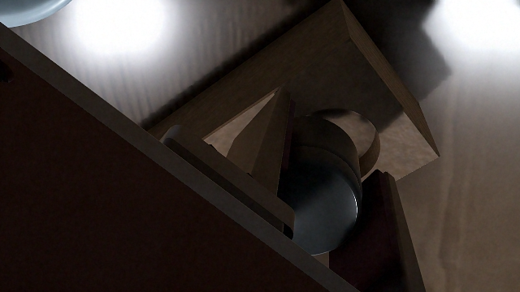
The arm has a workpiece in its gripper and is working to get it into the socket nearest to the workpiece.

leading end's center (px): x=306, y=164
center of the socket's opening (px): x=331, y=149
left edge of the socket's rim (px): x=283, y=155
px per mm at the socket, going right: 3.0
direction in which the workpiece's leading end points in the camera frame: [0.09, -0.42, 0.90]
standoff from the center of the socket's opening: 19.3 mm
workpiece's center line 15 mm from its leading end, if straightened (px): x=309, y=196
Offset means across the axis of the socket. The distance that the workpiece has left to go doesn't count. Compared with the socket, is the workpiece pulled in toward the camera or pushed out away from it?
Pulled in
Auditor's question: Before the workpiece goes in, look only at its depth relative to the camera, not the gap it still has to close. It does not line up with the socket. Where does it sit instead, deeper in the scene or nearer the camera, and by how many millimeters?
Nearer the camera, 9.6 mm
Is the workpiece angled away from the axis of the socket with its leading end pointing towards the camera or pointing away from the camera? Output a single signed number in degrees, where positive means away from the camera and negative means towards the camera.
10
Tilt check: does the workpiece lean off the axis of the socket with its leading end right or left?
right
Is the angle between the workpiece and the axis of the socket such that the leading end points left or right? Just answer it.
right
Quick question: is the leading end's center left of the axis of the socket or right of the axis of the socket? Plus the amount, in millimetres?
8.5 mm left
